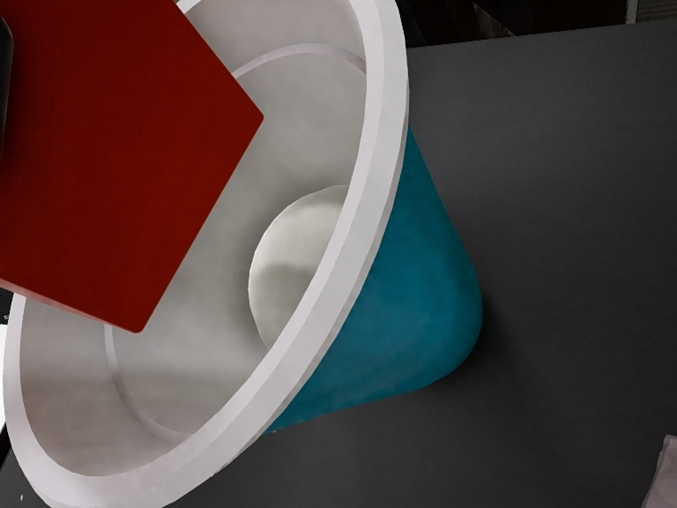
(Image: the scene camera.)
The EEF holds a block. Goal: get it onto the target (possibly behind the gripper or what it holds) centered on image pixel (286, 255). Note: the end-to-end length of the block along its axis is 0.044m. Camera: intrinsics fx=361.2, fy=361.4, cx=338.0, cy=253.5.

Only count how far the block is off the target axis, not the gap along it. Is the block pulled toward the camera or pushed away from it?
pushed

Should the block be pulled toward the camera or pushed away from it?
pulled

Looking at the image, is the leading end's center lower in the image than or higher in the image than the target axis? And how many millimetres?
Lower, 3.9 mm

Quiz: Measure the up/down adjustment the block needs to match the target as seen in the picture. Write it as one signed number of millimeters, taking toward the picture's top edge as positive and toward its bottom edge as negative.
+3.9 mm

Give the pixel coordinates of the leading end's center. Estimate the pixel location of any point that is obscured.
x=146, y=213

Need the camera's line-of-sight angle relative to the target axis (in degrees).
46°

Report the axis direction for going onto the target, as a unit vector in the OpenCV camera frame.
[0.55, 0.31, 0.78]

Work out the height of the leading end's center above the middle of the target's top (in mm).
35.4 mm

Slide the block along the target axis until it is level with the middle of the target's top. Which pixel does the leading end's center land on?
x=269, y=264

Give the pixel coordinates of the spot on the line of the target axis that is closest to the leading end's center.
x=164, y=200
